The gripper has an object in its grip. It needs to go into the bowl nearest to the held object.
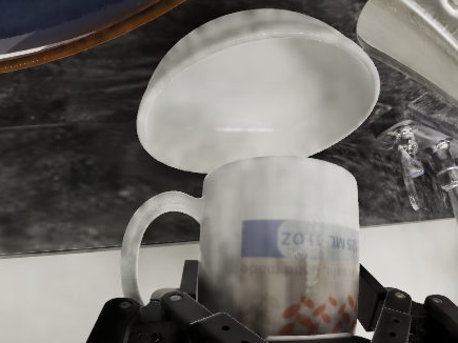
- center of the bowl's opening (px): [264, 124]
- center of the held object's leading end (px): [280, 185]
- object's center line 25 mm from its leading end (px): [279, 231]
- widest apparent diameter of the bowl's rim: 235 px
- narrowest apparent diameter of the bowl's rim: 124 px
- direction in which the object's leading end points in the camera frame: [0.06, -0.99, 0.15]
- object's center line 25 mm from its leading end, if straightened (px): [290, 230]
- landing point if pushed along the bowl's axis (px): [264, 125]
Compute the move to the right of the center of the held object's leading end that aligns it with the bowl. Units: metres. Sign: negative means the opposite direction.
-0.0001
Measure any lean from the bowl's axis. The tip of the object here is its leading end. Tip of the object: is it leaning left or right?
Right.
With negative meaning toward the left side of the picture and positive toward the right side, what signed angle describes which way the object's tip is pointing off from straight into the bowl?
+13°
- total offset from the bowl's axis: 0.0011 m
